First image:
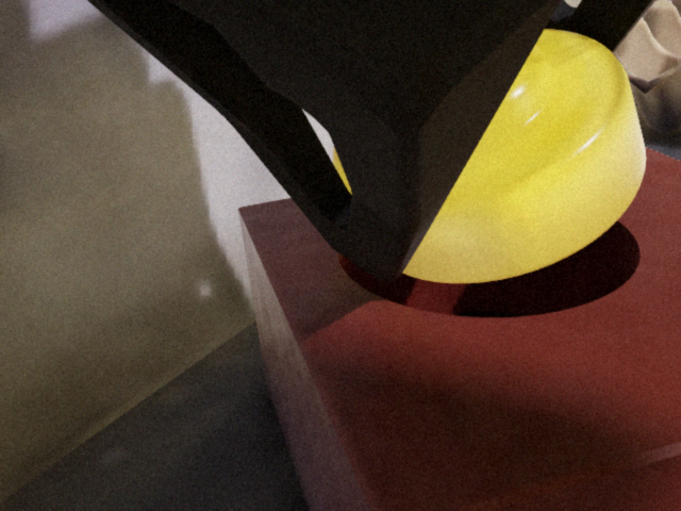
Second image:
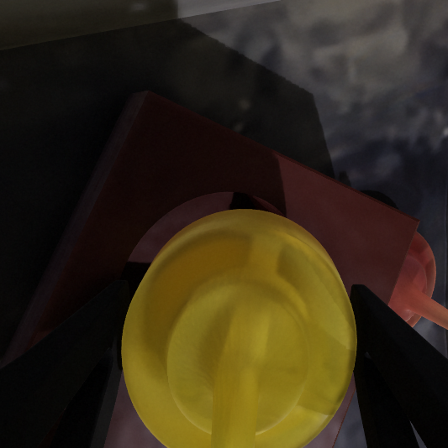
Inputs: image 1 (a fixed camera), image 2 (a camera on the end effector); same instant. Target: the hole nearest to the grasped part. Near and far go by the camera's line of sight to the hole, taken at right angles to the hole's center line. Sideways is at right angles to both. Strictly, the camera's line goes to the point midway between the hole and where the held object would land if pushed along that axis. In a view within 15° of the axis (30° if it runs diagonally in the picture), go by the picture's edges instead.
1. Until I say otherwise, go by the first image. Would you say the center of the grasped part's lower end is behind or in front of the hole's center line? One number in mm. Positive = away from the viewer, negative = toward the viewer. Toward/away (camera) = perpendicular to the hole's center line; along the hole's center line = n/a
1
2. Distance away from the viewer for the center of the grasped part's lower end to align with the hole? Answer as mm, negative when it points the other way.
-1
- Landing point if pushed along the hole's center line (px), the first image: (492, 238)
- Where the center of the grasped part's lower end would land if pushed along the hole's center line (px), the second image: (225, 294)
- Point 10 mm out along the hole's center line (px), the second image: (229, 310)
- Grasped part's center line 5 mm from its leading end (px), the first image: (484, 159)
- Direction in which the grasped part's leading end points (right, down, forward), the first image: [0.39, 0.72, 0.58]
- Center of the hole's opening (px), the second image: (218, 294)
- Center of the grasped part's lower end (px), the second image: (240, 315)
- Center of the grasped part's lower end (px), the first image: (492, 180)
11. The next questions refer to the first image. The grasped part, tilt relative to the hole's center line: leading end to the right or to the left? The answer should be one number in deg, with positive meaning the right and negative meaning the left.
15.3
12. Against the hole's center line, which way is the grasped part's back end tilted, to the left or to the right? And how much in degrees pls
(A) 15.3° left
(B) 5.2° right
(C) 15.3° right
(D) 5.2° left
A
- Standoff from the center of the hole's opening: 12 mm
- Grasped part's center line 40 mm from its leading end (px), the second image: (234, 435)
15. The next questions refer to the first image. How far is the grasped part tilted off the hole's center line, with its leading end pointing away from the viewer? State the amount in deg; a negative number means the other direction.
16.3
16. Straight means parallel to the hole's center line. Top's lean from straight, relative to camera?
16.3° toward the camera.
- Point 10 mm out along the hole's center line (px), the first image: (481, 193)
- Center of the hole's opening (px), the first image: (482, 241)
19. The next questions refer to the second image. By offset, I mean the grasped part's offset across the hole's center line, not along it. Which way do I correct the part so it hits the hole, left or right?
left
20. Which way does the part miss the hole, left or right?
right
